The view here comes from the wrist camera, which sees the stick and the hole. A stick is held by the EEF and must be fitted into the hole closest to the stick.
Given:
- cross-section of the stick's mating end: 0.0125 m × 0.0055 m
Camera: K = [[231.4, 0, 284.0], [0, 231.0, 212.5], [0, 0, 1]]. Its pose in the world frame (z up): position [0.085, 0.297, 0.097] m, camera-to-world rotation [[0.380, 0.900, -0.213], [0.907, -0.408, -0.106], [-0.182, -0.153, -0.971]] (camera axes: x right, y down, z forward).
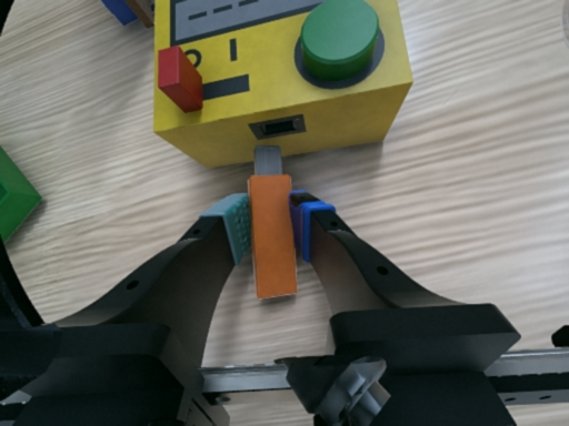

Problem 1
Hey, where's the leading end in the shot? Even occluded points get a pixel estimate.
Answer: [266, 146]
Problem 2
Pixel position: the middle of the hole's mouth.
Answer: [278, 128]
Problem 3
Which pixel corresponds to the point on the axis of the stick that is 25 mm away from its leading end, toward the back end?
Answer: [270, 198]
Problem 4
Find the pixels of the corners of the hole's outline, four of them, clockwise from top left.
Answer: [260, 126], [293, 120], [295, 129], [264, 134]
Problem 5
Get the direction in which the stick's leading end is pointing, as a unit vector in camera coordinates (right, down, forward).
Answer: [-0.06, -1.00, -0.05]
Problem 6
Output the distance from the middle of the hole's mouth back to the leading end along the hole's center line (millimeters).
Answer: 4.6
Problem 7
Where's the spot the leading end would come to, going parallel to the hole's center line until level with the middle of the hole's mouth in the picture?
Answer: [266, 137]
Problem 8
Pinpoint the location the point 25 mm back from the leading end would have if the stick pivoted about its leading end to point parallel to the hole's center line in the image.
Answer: [270, 197]
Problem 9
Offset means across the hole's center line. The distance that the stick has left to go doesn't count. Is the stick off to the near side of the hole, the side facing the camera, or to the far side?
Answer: far
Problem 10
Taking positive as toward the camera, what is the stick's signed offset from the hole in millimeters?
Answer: -7.8 mm
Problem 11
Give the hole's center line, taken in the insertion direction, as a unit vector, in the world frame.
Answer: [-0.95, 0.30, 0.00]
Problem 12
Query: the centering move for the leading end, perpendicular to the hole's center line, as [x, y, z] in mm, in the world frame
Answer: [2.2, 7.0, 6.5]
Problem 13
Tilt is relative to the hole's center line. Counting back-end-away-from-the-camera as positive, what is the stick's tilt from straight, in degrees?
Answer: 13 degrees
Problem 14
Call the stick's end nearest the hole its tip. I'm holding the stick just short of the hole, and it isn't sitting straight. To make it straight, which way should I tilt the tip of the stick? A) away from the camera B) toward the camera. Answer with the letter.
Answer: A
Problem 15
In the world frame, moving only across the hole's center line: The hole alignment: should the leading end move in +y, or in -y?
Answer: +y
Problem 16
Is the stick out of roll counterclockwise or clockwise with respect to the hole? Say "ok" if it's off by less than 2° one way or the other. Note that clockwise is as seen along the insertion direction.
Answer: Clockwise
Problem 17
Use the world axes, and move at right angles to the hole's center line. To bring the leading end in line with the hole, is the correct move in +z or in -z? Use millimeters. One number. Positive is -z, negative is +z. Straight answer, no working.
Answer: -6.5
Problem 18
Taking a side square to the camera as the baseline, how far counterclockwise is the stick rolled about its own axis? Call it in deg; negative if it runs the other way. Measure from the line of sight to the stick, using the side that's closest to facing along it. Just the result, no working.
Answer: -10
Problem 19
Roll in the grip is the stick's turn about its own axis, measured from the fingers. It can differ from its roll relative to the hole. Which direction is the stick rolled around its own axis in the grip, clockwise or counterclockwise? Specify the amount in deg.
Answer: 14° clockwise
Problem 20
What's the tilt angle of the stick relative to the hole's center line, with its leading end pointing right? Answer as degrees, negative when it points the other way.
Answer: 1
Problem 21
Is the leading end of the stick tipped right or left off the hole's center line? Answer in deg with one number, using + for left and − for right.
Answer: -1
